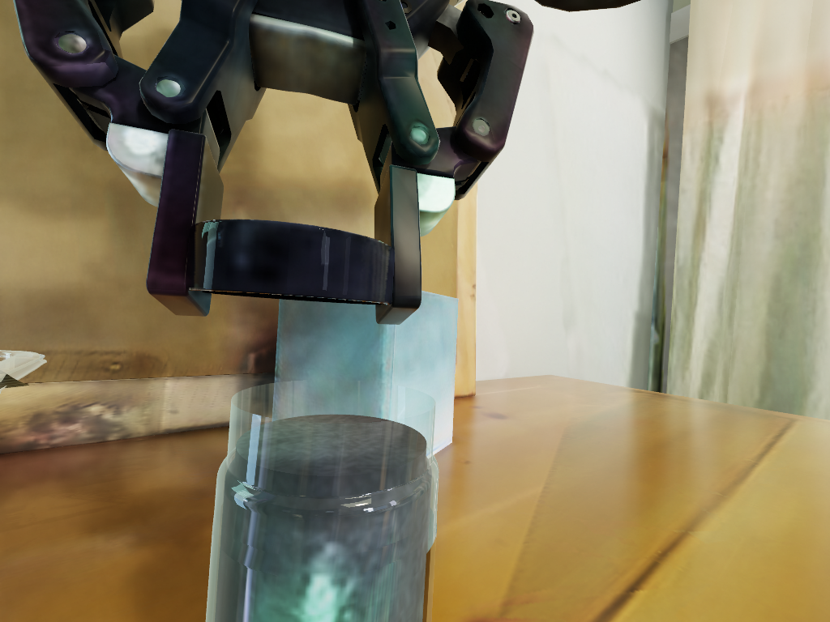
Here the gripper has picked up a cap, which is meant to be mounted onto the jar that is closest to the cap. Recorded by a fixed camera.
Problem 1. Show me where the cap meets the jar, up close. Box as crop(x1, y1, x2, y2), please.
crop(40, 80, 530, 570)
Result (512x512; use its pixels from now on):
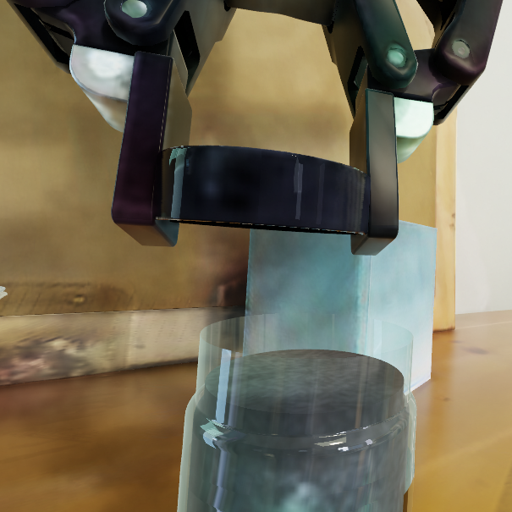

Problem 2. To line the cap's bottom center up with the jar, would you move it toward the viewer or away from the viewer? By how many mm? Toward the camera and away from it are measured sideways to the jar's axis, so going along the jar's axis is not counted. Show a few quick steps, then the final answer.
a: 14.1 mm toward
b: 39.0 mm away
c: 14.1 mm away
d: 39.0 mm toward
Bottom at (268, 228), jar at (309, 373)
Gap along the axis ≈ 28.0 mm
Pushed straight on, it lands at (259, 354)
Its miss has a component of 20.0 px away from the viewer
Scale that way ≈ 1.42 px/mm
Offset = 20.0 / 1.42 = 14.1 mm
Final answer: a

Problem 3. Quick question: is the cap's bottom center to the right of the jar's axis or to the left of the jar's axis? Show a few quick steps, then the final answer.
Bottom at (268, 228), jar at (309, 373)
Gap along the axis ≈ 28.0 mm
Pushed straight on, it lands at (259, 354)
Its miss has a component of 51.3 px to the left
Scale that way ≈ 5.0 px/mm
Offset = 51.3 / 5.0 = 10.3 mm
Final answer: left

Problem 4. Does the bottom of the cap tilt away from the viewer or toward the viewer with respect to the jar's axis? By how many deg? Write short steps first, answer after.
If it were straight, the cap would be seen about 92° from end-on
It's seen about 91° from end-on
Its upper end leans 92 - 91 = 1° toward the viewer, so its bottom points away from the viewer
Final answer: away, 1°

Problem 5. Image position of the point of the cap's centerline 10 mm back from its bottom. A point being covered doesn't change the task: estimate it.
(271, 183)

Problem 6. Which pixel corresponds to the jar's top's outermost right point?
(401, 371)

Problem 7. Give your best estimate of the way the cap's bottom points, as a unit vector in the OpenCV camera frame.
[-0.06, 1.00, -0.01]

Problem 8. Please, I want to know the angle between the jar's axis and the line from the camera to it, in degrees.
72°

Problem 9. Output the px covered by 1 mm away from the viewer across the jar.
1.7
